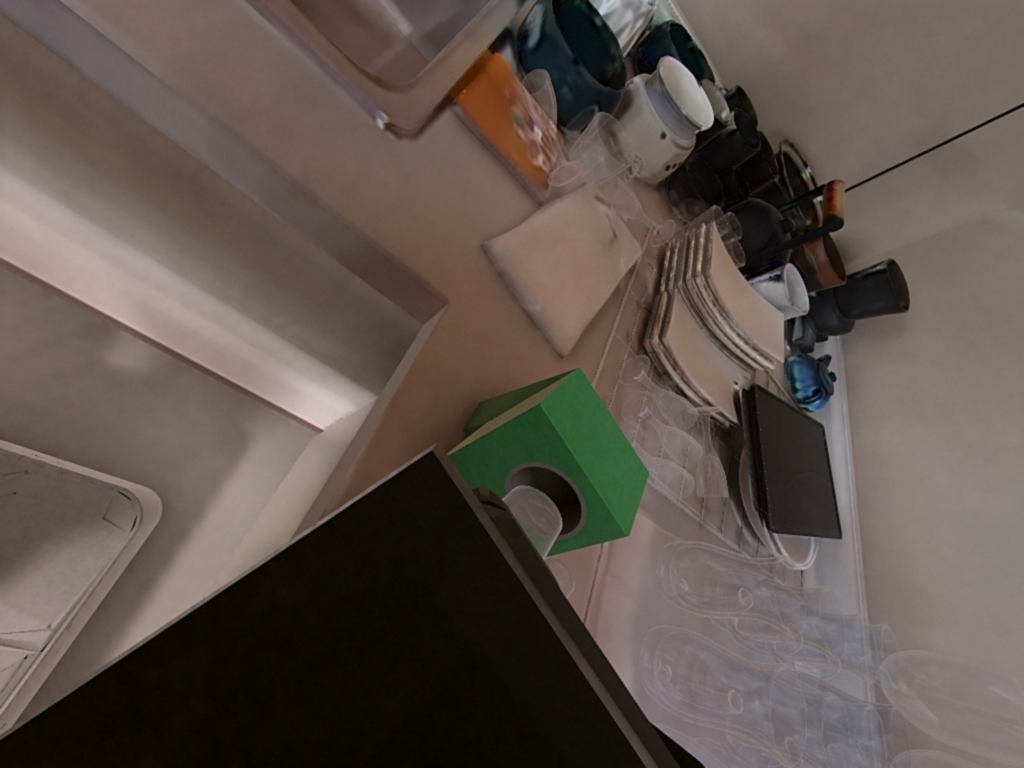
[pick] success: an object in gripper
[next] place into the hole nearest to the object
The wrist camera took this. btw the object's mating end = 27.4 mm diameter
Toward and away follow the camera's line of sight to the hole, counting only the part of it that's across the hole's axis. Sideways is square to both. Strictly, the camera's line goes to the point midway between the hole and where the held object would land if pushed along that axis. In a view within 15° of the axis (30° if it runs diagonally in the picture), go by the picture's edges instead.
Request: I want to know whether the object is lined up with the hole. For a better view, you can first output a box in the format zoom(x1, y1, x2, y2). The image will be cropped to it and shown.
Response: zoom(480, 440, 640, 600)
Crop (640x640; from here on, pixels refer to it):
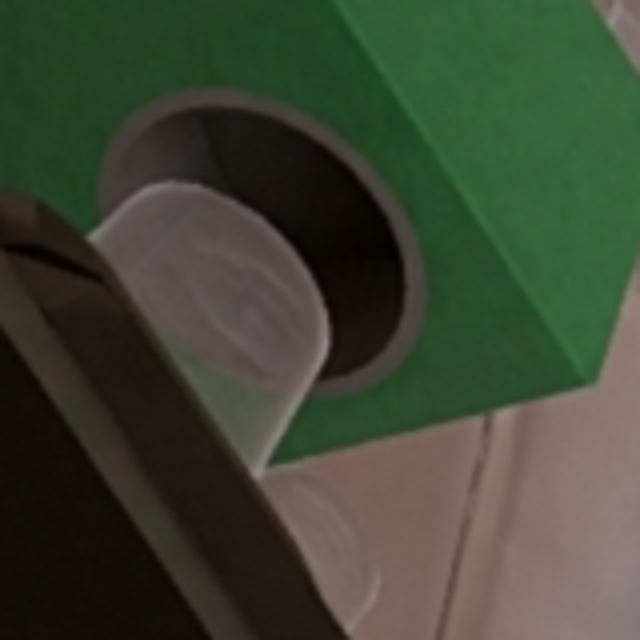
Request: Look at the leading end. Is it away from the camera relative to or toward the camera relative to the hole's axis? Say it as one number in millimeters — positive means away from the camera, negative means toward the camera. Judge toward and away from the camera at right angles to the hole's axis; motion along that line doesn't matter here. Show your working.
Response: Leading end at (225, 279), hole at (253, 246)
Gap along the axis ≈ 2.2 mm
Pushed straight in, it lands at (234, 266)
Its miss has a component of 27.7 px away from the camera
Scale that way ≈ 7.31 px/mm
Offset = 27.7 / 7.31 = 3.8 mm
Final answer: 3.8
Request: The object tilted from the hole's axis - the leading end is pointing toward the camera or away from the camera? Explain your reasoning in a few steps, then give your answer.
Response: If it were straight, the object would be seen about 45° from end-on
It's seen about 54° from end-on
Its back end leans 54 - 45 = 9° away from the camera, so its leading end points toward the camera
Final answer: Toward
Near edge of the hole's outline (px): (323, 144)
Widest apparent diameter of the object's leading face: 252 px
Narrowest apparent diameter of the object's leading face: 147 px
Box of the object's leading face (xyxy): [124, 176, 333, 380]
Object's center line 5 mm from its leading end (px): (198, 312)
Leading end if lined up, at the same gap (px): (244, 259)
